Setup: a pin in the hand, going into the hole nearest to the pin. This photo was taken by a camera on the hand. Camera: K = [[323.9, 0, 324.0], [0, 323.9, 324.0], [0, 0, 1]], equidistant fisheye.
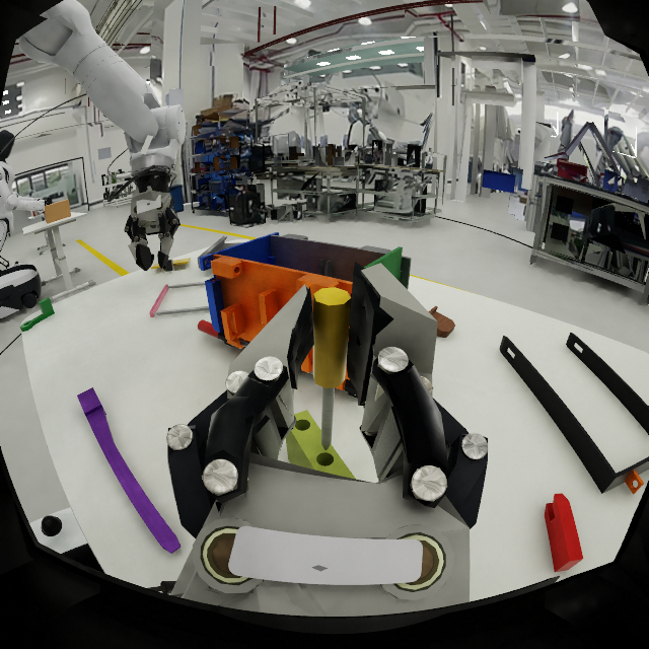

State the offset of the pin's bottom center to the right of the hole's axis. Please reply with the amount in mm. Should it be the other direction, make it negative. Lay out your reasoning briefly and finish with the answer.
Bottom at (325, 449), hole at (325, 459)
Gap along the axis ≈ 1.6 mm
Pushed straight in, it lands at (325, 450)
Its miss has a component of 0.8 px to the right
Scale that way ≈ 1.68 px/mm
Offset = 0.8 / 1.68 = 0.5 mm
Answer: 0.5

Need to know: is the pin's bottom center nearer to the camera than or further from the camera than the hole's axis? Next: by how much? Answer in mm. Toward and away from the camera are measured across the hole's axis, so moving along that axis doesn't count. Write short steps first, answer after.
Bottom at (325, 449), hole at (325, 459)
Gap along the axis ≈ 1.6 mm
Pushed straight in, it lands at (325, 450)
Its miss has a component of 8.6 px further from the camera
Scale that way ≈ 1.29 px/mm
Offset = 8.6 / 1.29 = 6.7 mm
Answer: Further, 6.7 mm

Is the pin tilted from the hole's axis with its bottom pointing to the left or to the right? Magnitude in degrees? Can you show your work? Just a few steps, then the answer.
Bottom at (325, 449)
50 mm back along its center line: (328, 392)
If it were straight, that would be at (326, 386)
The difference has a component of 1.8 px to the right
At about 2.01 px/mm, that's 1.8 / 2.01 = 0.9 mm
Its tail end leans asin(0.9 / 50) = 1° that way, so its bottom points to the left
Answer: Left, 1 degree

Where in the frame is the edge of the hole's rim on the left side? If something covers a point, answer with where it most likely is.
(316, 459)

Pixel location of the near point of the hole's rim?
(324, 466)

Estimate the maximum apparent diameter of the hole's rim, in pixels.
17 px

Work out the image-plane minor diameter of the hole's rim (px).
13 px

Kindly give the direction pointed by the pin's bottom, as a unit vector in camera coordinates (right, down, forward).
[-0.02, 0.83, 0.56]

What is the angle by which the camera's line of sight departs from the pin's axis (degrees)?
34 degrees

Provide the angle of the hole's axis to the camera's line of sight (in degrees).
37 degrees
